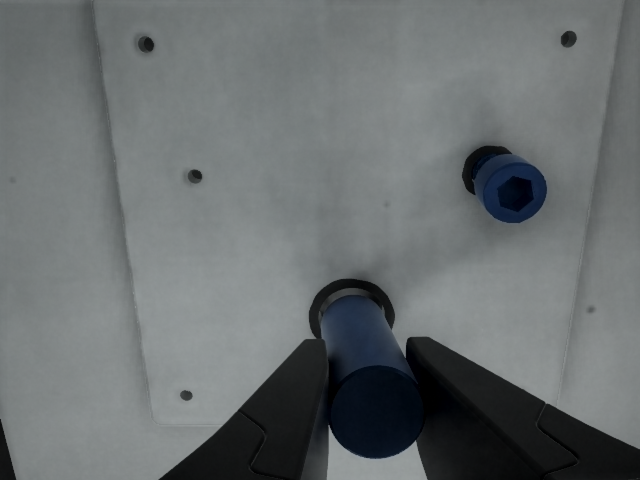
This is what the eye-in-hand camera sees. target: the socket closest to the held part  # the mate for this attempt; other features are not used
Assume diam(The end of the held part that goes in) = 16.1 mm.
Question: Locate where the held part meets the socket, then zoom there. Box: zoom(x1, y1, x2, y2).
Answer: zoom(210, 160, 530, 480)
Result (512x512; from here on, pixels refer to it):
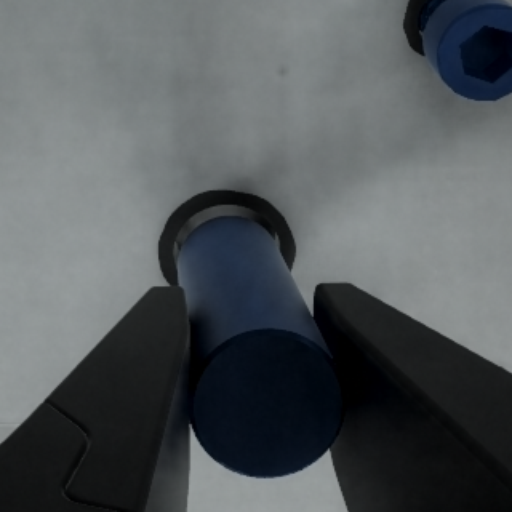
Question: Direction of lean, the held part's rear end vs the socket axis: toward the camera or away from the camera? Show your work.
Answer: If it were straight, the held part would be seen about 30° from end-on
It's seen about 17° from end-on
Its rear end leans 30 - 17 = 13° toward the camera, so its leading end points away from the camera
Answer: toward
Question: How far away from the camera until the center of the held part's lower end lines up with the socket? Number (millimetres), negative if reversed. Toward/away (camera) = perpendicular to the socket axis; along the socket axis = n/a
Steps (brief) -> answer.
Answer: Leading end at [229, 265], socket at [227, 253]
Gap along the axis ≈ 4.0 mm
Pushed straight in, it lands at [227, 252]
Its miss has a component of 0.7 px toward the camera
Scale that way ≈ 5.54 px/mm
Offset = 0.7 / 5.54 = 0.1 mm
Answer: 0.1
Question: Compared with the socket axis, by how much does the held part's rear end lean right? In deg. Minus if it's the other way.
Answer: 3
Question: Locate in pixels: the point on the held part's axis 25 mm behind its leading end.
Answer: [244, 319]
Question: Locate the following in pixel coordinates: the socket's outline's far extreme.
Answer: [231, 299]
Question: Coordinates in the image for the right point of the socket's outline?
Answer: [280, 248]
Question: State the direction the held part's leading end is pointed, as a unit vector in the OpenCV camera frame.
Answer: [-0.02, -0.13, 0.99]
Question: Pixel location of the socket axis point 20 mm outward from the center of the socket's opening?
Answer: [233, 322]
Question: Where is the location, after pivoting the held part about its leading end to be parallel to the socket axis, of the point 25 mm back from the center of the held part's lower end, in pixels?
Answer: [237, 360]
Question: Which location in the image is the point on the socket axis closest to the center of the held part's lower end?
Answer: [228, 265]
